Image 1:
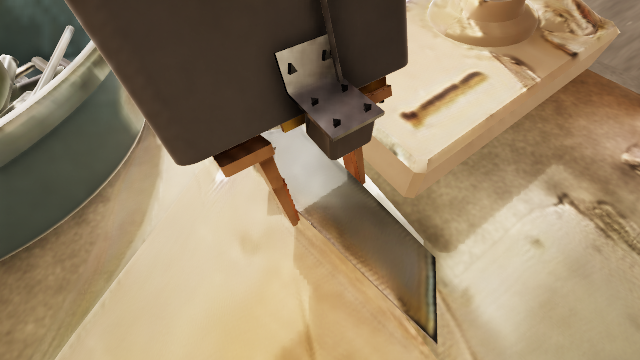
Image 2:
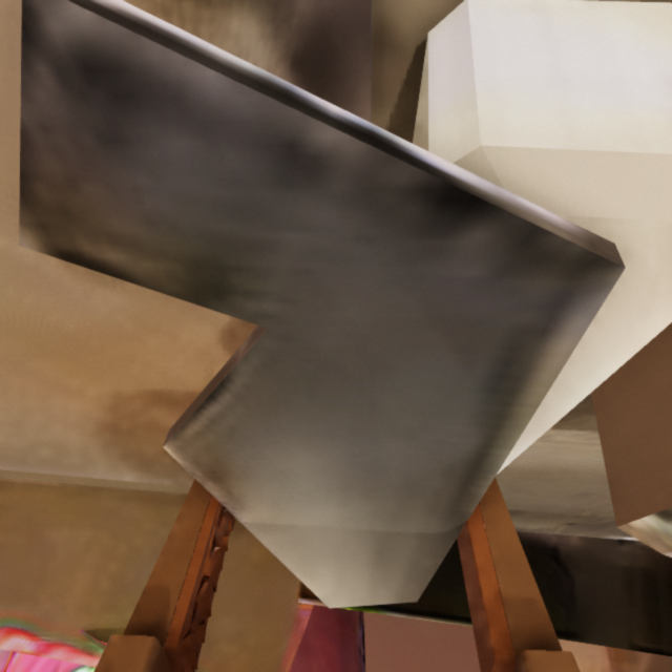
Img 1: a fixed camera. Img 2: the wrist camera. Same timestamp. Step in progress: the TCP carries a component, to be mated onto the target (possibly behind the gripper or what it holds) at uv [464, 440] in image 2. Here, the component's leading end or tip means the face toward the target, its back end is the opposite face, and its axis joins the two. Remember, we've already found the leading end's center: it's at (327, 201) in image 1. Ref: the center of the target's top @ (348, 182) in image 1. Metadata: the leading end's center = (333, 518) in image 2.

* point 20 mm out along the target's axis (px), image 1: (348, 167)
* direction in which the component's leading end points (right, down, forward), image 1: [0.13, 0.63, 0.77]
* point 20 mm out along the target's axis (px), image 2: (469, 542)
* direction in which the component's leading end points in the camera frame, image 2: [0.09, -0.78, 0.62]
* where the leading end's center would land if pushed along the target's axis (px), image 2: (340, 447)
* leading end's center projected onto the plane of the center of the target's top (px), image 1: (328, 211)
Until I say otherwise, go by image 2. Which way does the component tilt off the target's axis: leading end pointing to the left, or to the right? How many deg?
left, 1°
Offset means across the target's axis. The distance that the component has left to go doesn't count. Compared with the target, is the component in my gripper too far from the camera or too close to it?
It's too far from the camera.
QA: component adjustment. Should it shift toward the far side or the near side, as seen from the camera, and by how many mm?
Near side, 10 mm
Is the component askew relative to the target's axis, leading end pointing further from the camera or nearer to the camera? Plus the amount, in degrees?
further, 9°
